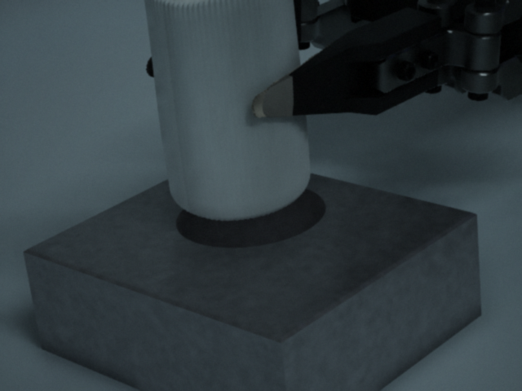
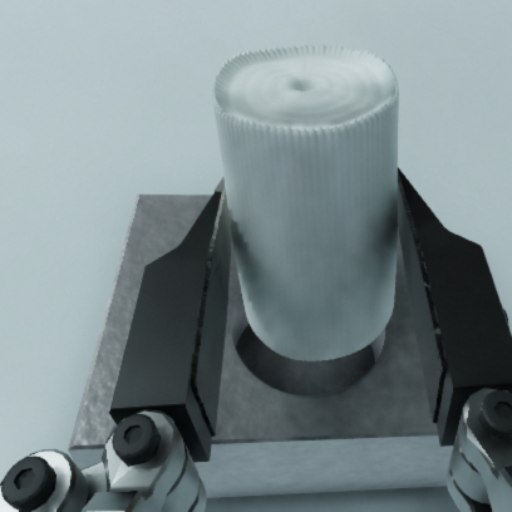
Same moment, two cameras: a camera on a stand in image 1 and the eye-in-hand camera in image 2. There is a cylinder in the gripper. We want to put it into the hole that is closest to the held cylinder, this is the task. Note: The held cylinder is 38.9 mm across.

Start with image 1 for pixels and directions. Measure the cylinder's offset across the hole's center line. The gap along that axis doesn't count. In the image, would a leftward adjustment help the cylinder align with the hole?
No

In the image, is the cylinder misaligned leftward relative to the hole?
Yes

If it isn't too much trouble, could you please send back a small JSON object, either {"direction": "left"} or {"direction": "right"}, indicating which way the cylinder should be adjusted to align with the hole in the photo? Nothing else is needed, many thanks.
{"direction": "right"}

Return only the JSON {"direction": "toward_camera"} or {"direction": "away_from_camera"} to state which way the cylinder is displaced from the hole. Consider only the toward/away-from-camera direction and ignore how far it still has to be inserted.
{"direction": "away_from_camera"}

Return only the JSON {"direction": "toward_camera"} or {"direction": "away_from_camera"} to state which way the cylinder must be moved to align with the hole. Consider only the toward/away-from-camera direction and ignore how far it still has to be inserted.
{"direction": "toward_camera"}

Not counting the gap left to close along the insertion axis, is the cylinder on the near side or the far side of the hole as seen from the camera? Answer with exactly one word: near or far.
far

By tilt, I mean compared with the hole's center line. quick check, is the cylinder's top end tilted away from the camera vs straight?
no
